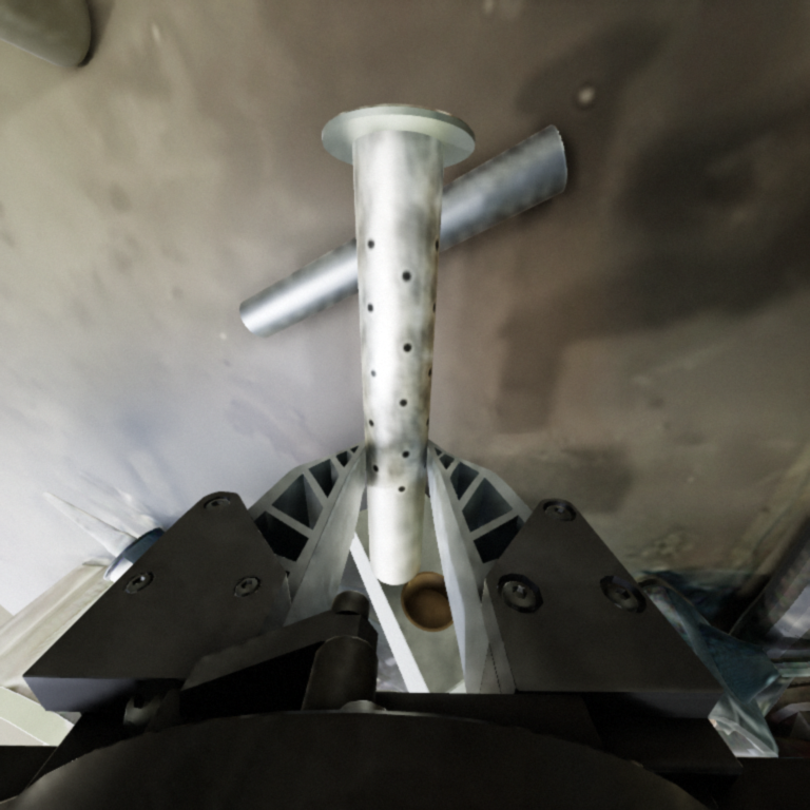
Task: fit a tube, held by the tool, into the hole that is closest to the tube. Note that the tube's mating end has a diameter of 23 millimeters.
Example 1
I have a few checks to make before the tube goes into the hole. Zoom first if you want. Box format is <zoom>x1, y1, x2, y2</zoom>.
<zoom>230, 350, 560, 680</zoom>
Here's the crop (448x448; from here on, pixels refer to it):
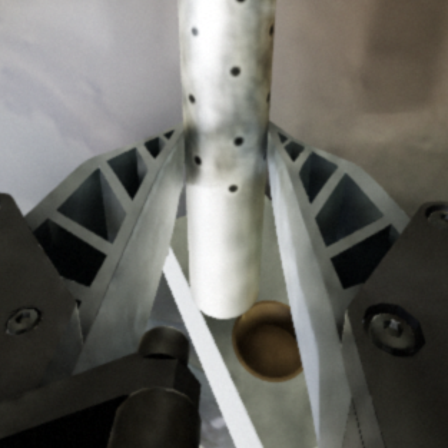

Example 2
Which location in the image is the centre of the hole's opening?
[271, 337]

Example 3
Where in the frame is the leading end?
[224, 286]

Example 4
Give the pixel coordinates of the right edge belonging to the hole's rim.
[308, 342]

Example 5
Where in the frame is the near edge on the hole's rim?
[270, 377]

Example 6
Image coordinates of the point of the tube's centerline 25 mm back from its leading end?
[225, 230]

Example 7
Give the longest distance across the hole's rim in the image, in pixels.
77 px

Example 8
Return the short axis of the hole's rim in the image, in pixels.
70 px

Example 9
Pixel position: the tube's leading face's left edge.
[191, 282]

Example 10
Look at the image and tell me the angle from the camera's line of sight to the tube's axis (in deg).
38 deg

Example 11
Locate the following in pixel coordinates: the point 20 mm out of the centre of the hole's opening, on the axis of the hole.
[276, 300]

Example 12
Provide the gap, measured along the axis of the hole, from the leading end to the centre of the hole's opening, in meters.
0.021 m

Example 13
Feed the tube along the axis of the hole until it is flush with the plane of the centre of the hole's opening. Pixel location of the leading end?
[223, 325]

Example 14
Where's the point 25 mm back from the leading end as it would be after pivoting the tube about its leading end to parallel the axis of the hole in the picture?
[227, 232]

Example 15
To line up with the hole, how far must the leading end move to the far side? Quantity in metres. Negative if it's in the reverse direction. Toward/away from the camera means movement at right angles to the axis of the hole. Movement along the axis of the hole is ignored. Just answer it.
-0.002

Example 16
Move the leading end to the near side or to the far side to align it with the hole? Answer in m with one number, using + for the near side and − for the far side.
0.002

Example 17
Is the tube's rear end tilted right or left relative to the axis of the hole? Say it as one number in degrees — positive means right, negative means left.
-1

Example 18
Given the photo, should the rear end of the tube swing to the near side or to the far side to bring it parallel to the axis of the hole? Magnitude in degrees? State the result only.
near side, 2 deg

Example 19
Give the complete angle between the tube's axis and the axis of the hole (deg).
2 deg
